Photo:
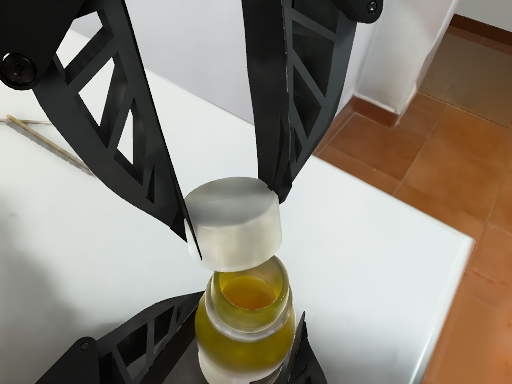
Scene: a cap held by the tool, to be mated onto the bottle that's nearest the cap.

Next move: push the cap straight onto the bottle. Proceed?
No. Tilt the cap's upper end 11.2° right and 19.6° toward the camera, pivoting on its bottom. Move the cap 6 mm right and 8 mm toward the camera. Then guide it straight on.
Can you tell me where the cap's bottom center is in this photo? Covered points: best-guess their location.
(235, 240)
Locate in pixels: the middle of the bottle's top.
(249, 276)
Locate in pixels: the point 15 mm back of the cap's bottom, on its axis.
(229, 202)
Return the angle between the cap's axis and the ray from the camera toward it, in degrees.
53.2°
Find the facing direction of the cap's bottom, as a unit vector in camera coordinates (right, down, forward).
[0.11, 0.86, 0.50]
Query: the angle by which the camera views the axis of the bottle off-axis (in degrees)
27.5°
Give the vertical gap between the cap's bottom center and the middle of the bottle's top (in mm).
9 mm
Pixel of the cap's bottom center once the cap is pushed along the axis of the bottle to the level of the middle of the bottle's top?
(234, 254)
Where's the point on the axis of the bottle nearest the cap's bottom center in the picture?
(250, 263)
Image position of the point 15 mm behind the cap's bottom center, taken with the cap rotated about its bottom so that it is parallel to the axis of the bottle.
(237, 214)
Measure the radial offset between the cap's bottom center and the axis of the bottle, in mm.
10 mm
